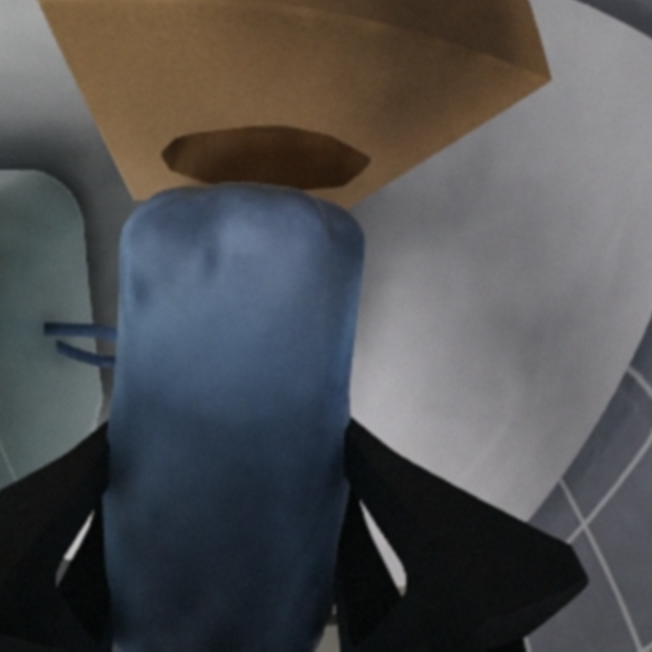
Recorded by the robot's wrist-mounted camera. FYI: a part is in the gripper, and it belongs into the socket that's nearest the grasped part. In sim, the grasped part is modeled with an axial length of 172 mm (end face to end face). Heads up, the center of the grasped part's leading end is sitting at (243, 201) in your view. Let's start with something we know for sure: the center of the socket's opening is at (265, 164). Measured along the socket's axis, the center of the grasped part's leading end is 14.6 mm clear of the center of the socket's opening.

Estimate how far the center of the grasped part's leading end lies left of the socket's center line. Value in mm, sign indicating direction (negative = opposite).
+5
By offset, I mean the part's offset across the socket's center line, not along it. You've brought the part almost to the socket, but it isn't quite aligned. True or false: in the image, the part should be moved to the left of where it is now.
False
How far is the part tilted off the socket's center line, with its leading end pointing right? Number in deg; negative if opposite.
-1
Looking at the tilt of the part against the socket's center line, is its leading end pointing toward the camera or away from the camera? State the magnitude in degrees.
Away, 1 degree
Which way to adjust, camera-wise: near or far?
Far.
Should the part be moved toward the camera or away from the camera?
away from the camera
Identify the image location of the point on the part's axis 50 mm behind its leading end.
(232, 416)
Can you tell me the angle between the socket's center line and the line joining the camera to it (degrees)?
71 degrees
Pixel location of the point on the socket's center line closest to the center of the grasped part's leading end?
(263, 216)
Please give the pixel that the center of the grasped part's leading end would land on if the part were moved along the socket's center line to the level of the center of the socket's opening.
(246, 143)
